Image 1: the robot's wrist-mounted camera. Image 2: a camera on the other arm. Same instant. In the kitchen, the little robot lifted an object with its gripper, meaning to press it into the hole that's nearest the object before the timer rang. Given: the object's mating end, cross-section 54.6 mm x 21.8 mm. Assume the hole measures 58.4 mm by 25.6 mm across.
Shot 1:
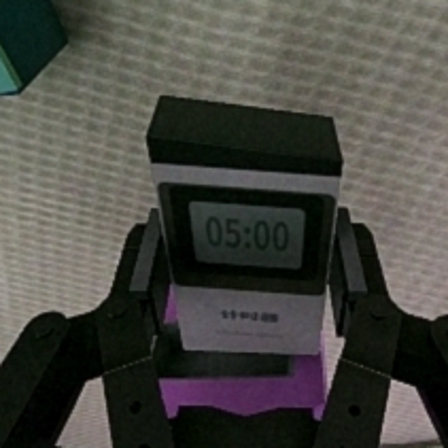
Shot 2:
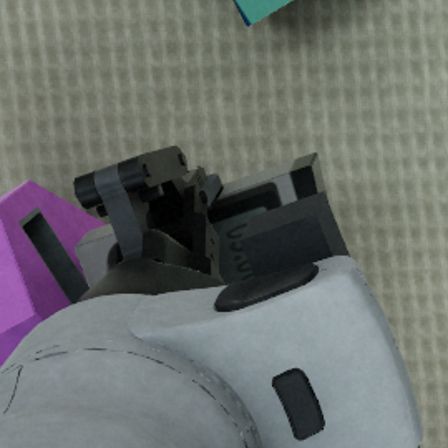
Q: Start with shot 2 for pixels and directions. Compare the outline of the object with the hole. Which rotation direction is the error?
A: Counterclockwise
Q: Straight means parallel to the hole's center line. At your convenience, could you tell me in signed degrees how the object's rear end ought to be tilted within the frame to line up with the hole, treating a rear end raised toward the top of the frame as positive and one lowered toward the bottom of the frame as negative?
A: +12°
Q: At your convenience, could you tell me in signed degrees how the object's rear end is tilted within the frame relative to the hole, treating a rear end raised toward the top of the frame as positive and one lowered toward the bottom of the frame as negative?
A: -12°
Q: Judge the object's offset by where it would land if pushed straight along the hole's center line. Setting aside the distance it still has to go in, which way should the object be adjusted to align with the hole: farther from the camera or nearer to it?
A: Nearer
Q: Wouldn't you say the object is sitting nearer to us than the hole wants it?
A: No
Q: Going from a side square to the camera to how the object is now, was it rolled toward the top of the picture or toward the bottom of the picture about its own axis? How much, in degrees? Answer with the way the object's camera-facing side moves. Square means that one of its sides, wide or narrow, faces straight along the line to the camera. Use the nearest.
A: Down, 15°
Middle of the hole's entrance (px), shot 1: [218, 347]
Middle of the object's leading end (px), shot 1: [251, 328]
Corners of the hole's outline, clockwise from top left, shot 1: [159, 324], [287, 317], [288, 374], [146, 378]
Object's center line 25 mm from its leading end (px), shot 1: [252, 290]
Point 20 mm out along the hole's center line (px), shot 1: [208, 318]
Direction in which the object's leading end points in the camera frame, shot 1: [0.00, 0.80, 0.60]
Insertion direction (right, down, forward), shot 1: [0.20, 0.81, 0.55]
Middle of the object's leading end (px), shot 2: [102, 297]
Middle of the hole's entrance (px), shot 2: [69, 278]
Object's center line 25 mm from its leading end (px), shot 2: [159, 280]
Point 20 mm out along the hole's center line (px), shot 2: [110, 255]
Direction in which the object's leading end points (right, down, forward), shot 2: [-0.96, 0.29, 0.03]
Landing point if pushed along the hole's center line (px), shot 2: [90, 304]
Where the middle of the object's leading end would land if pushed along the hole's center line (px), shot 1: [253, 337]
